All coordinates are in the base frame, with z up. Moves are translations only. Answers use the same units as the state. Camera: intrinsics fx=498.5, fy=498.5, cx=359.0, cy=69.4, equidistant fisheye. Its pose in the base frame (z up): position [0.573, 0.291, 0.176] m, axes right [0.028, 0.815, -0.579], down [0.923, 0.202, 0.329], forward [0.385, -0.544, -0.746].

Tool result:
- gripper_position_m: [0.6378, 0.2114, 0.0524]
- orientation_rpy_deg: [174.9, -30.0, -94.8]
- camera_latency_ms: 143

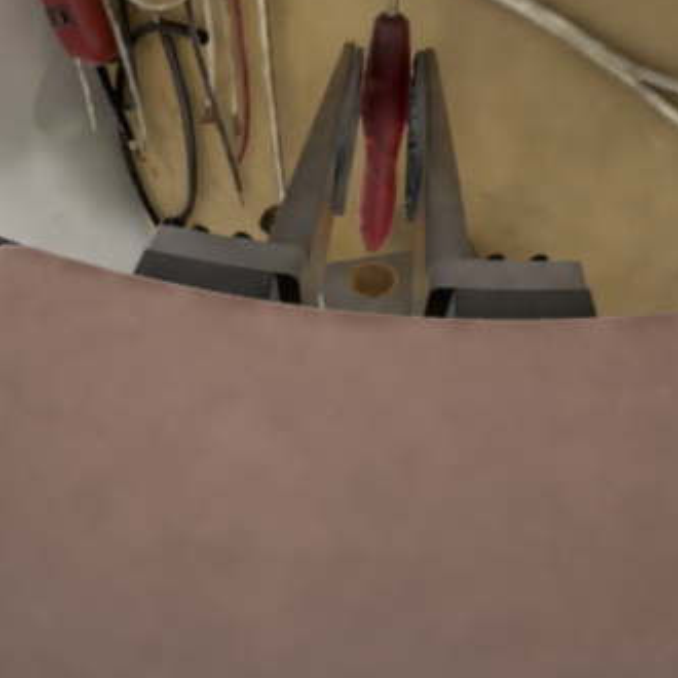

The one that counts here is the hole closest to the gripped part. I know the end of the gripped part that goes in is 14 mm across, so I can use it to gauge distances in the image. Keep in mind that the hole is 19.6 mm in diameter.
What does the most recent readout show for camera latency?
143 ms
